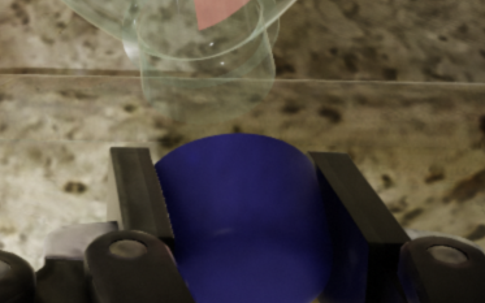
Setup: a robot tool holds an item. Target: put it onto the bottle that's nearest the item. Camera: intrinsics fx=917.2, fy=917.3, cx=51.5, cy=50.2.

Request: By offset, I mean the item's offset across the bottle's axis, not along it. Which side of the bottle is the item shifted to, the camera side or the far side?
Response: The far side, 8 mm.
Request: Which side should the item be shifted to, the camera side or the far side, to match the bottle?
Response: The camera side, 8 mm.
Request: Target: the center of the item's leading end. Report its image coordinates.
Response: (228, 190)
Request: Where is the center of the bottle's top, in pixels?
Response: (208, 78)
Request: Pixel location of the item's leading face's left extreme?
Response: (142, 201)
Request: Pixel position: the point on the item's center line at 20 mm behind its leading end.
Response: (243, 286)
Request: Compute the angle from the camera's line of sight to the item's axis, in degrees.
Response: 52.0°
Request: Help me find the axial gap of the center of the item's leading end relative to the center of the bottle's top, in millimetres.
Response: 21 mm
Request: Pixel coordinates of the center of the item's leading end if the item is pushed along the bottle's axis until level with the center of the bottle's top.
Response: (214, 106)
